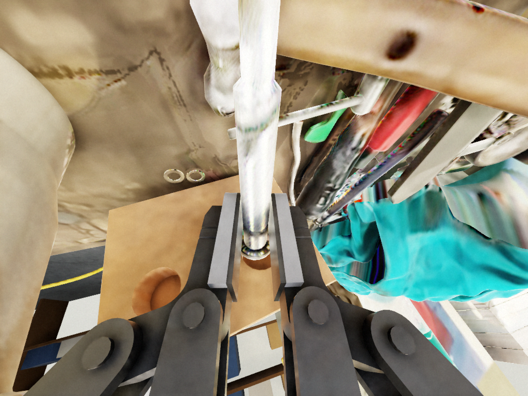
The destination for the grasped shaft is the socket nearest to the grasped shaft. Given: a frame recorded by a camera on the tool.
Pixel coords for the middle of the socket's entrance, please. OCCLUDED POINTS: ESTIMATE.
x=260, y=249
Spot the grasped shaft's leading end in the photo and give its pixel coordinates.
x=255, y=243
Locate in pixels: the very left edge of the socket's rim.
x=240, y=248
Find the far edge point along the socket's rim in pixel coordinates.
x=260, y=230
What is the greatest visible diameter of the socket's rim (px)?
39 px
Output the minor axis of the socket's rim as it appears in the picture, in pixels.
38 px
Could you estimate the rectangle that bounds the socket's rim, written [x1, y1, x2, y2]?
[241, 231, 279, 270]
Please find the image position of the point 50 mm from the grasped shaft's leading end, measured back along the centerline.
x=256, y=170
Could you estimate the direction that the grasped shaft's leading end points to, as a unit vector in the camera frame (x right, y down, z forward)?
[-0.04, 0.70, 0.71]
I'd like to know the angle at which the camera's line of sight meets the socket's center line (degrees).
20°
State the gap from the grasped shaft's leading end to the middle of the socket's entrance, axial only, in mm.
10 mm
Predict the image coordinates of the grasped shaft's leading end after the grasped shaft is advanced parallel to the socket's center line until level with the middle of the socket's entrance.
x=255, y=250
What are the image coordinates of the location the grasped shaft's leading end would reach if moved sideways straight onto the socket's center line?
x=260, y=242
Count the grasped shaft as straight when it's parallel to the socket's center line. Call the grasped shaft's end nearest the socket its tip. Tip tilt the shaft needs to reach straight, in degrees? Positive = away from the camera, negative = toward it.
+8°
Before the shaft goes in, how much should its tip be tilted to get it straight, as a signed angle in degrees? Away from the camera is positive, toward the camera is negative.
+8°
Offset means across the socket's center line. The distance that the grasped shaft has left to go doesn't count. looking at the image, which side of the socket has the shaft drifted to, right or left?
left
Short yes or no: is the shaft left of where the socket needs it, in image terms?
Yes
